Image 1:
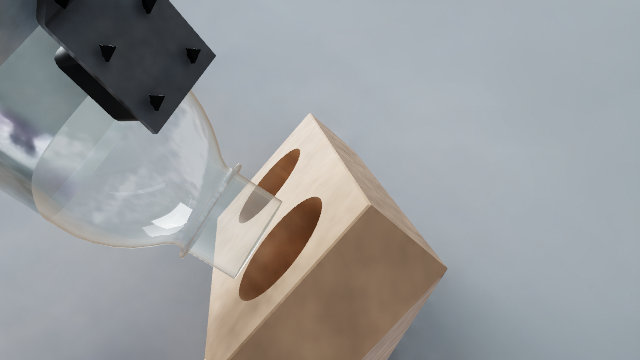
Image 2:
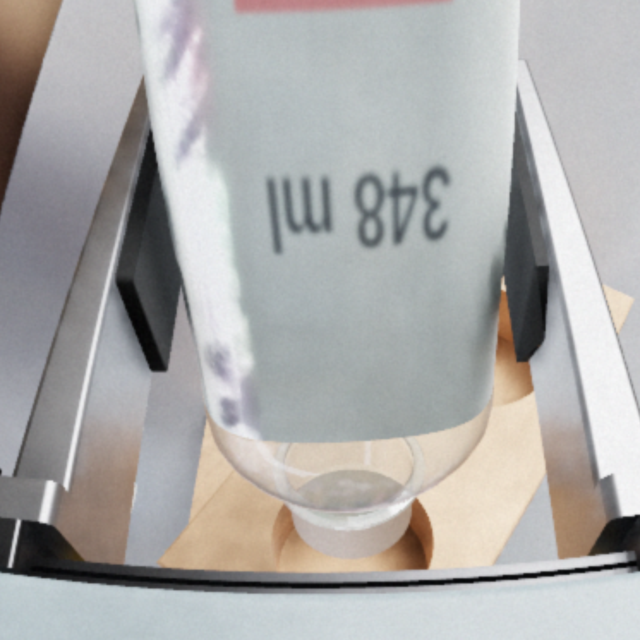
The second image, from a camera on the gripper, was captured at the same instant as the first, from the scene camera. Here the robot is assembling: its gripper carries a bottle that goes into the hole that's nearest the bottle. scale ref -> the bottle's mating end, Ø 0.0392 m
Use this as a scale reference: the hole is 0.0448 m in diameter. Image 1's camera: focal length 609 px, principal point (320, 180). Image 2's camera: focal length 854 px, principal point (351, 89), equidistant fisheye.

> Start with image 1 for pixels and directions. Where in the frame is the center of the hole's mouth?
(279, 247)
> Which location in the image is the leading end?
(258, 239)
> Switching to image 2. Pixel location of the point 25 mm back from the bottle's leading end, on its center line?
(348, 456)
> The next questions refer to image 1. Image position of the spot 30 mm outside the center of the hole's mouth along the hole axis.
(212, 195)
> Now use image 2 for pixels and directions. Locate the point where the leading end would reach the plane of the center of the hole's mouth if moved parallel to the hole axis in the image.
(351, 516)
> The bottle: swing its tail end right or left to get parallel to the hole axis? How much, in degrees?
1° right
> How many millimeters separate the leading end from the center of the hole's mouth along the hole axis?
6 mm
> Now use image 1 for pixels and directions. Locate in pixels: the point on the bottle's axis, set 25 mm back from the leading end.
(199, 203)
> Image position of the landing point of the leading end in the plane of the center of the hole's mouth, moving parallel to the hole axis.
(270, 249)
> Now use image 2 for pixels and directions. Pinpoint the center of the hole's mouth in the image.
(352, 541)
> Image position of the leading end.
(351, 509)
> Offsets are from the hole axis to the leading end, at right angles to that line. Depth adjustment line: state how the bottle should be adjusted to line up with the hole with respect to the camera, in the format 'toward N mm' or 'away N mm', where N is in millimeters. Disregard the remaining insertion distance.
toward 8 mm
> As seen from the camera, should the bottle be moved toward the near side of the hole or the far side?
near
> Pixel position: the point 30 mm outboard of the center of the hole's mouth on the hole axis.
(351, 505)
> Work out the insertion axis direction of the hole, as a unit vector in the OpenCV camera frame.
[0.01, 0.74, 0.67]
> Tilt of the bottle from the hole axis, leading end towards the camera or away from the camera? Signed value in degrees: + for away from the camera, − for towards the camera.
-14
